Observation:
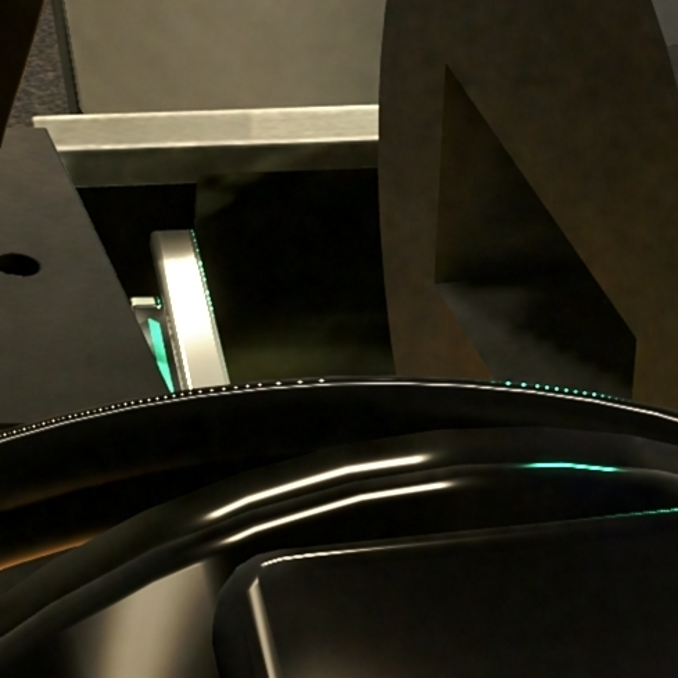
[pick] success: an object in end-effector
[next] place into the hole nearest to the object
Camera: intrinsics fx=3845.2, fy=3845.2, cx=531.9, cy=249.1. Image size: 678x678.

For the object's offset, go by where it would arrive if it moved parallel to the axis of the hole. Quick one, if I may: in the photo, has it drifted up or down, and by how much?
Down, 2.4 mm
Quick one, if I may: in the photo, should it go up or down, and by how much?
Up, 2.4 mm
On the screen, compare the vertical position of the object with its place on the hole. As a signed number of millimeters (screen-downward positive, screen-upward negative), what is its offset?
+2.4 mm
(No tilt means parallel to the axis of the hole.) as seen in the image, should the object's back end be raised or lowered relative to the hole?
it should be lowered.
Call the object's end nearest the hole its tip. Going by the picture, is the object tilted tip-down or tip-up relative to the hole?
tip-down
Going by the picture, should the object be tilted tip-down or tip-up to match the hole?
tip-up
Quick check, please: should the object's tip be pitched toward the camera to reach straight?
Yes
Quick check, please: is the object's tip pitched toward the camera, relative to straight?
No
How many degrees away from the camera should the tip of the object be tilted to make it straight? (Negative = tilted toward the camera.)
-4°
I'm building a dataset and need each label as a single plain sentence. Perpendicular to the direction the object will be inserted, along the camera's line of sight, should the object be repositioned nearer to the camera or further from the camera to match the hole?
It should be repositioned nearer to the camera.
